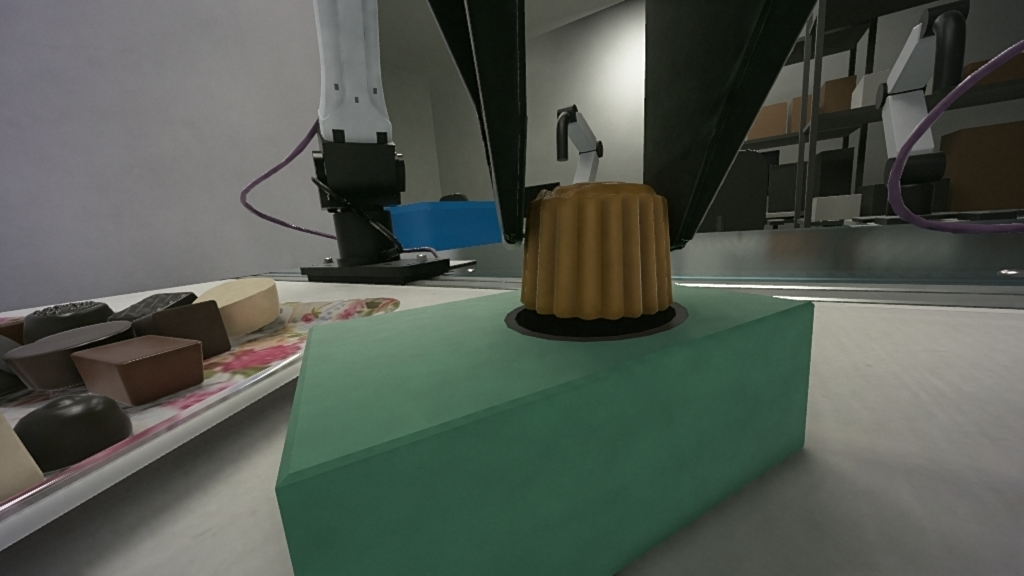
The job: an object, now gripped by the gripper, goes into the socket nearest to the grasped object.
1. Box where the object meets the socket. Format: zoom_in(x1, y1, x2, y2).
zoom_in(490, 150, 810, 470)
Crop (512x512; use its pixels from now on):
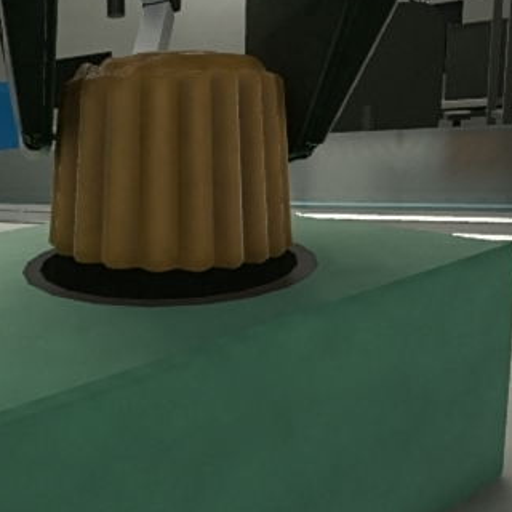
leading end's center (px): (166, 240)
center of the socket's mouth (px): (163, 258)
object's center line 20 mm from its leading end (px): (168, 73)
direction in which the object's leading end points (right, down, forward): [0.03, 0.98, 0.18]
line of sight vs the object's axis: 78 deg
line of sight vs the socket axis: 75 deg
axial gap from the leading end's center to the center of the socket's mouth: 0.2 cm
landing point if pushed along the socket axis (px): (167, 253)
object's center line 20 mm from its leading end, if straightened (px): (159, 74)
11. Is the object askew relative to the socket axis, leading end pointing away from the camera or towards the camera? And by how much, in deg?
towards, 1 deg
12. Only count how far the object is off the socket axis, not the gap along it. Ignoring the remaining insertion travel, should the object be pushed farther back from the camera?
No.
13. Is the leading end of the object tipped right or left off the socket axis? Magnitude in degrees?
left, 3 deg
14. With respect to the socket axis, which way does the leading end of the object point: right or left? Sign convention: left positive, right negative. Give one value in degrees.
3
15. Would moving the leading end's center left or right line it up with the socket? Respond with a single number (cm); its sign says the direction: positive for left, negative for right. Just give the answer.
0.0
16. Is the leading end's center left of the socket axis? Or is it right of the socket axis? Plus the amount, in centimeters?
0.0 cm
